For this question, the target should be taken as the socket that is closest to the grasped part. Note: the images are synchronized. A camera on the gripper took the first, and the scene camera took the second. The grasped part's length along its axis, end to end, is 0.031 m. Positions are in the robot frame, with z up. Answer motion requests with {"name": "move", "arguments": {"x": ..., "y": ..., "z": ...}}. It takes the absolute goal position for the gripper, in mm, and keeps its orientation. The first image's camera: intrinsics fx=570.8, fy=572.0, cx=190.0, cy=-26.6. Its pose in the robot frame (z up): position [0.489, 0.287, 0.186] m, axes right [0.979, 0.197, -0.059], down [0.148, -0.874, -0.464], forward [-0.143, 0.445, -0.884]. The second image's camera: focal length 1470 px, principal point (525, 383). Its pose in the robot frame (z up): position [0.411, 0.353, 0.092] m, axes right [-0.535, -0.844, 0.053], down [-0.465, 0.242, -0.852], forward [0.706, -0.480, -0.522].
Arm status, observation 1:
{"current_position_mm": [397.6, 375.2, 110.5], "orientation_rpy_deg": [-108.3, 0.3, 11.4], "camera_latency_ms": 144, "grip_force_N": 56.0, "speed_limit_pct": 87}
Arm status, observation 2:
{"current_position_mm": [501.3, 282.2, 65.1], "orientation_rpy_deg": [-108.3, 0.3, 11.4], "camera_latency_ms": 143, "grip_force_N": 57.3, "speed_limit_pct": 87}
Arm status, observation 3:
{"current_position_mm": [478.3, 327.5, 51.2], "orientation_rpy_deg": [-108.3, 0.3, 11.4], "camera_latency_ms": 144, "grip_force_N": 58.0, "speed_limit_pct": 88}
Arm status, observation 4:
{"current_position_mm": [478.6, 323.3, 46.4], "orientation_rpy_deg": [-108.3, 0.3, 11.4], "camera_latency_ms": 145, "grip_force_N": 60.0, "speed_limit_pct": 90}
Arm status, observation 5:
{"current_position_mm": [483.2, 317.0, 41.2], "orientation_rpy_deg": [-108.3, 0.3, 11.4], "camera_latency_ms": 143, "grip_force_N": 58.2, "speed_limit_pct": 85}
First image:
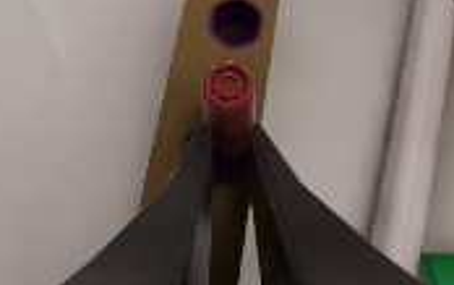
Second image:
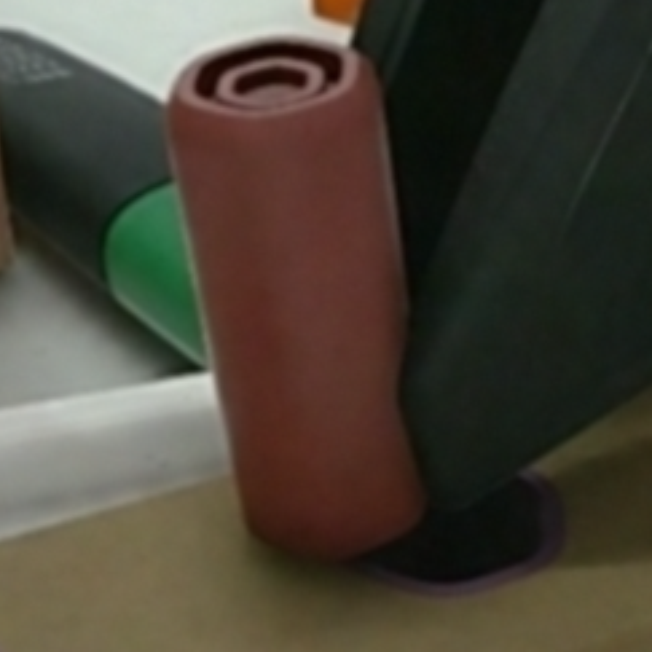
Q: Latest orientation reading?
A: [-108.3, 0.3, 11.4]
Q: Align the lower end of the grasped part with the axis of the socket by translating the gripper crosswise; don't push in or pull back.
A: {"name": "move", "arguments": {"x": 479.5, "y": 310.9, "z": 41.2}}
